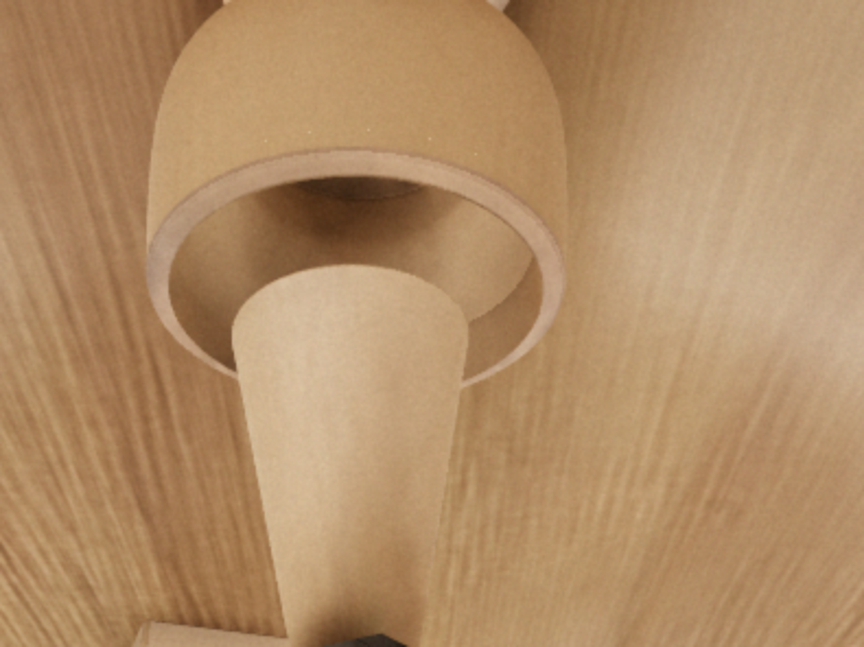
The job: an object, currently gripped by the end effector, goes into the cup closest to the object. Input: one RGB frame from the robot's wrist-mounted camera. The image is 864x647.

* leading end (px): (350, 336)
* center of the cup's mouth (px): (356, 298)
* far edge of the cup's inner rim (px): (354, 396)
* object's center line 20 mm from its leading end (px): (352, 503)
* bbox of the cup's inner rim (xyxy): [169, 172, 543, 396]
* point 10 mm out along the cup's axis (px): (354, 373)
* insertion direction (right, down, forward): [0.01, -0.93, 0.37]
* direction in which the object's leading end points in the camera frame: [-0.02, -0.92, 0.39]
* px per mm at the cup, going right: 8.8
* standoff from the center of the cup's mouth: 11 mm
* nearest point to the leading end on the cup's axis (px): (354, 378)
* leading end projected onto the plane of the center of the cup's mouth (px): (351, 253)
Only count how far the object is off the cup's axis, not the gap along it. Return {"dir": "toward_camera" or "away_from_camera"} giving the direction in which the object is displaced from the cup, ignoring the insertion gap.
{"dir": "toward_camera"}
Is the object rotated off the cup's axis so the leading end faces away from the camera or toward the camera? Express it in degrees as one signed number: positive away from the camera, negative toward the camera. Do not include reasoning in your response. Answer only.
1.0
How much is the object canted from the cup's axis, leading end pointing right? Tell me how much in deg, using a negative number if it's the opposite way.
-1.5
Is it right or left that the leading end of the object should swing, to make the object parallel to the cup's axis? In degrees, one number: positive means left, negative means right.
-1.5
